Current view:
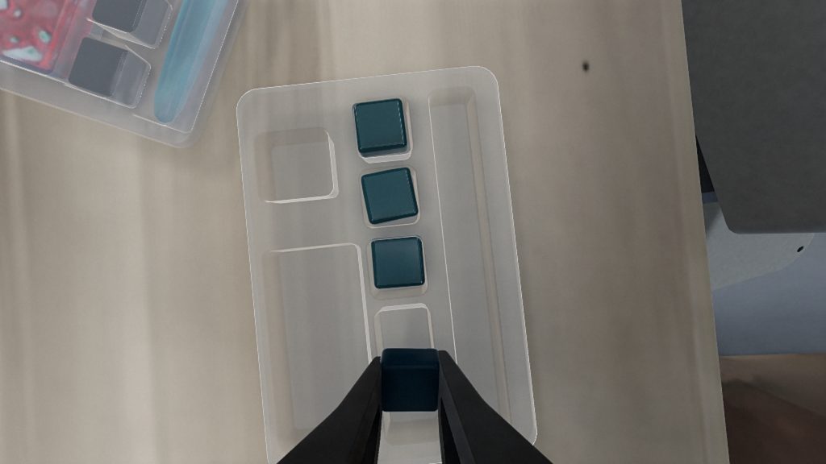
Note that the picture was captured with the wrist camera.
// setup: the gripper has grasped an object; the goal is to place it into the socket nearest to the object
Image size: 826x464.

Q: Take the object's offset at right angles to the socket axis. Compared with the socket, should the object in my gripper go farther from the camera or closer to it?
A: It should go closer to the camera.
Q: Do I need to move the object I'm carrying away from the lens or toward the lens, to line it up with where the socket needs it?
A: I need to move it toward the lens.
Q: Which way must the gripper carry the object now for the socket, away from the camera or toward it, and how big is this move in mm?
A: Toward the camera, 9 mm.
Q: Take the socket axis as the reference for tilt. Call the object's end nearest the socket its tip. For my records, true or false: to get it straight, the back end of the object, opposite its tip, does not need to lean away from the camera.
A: True
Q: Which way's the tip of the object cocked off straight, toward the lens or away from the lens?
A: Toward
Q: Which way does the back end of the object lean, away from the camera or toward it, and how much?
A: Away from the camera, 18 degrees.
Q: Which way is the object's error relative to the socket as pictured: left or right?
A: Right
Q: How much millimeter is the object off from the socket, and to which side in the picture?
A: 3 mm to the right
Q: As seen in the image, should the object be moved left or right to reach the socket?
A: Left
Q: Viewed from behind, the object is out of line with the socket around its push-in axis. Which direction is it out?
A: Clockwise
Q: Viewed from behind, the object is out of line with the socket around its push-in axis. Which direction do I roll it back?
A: Counterclockwise
